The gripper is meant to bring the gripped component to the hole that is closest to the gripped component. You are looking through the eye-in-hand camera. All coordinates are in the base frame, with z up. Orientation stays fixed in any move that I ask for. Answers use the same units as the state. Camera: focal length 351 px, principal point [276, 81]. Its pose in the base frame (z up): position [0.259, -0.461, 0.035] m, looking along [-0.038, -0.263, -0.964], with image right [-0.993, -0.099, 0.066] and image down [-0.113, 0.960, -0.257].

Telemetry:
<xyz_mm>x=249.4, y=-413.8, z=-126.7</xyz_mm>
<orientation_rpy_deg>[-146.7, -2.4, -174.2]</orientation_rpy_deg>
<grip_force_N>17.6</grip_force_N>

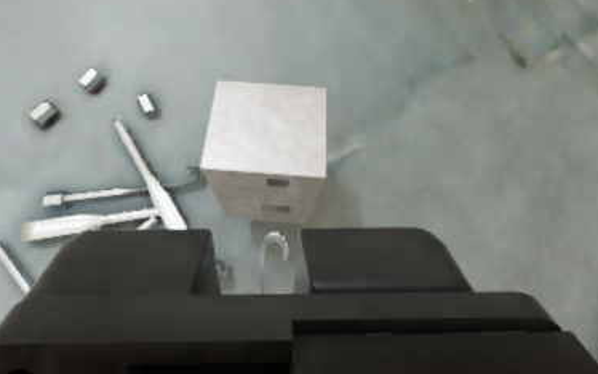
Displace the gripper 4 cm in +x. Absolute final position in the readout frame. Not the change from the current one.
x=289.4, y=-413.8, z=-126.7

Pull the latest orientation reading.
[-146.7, -2.4, -174.2]
